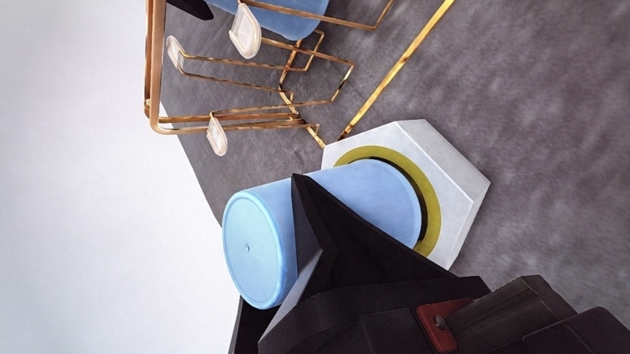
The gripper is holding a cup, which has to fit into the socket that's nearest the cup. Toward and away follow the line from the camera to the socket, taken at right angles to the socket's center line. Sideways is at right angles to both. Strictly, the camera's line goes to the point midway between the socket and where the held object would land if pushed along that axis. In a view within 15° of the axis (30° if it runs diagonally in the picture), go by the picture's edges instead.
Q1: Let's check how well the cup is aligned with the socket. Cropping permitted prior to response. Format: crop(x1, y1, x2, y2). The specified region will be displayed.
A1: crop(200, 40, 500, 340)
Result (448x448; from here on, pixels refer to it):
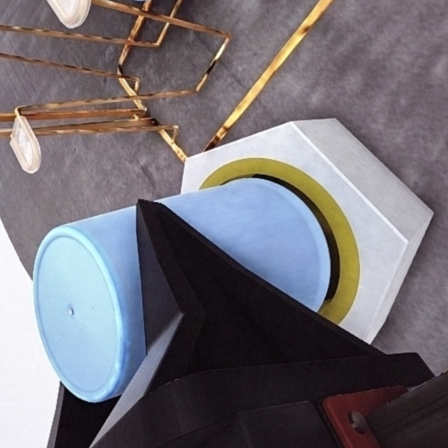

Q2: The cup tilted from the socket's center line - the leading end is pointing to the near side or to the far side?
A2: far side

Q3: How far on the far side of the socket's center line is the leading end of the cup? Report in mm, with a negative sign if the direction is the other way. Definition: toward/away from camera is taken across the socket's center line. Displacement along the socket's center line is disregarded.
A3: 0

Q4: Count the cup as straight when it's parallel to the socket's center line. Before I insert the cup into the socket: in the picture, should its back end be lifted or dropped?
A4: Dropped
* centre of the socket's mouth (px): [257, 251]
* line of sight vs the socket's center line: 37°
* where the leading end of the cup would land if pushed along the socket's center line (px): [258, 251]
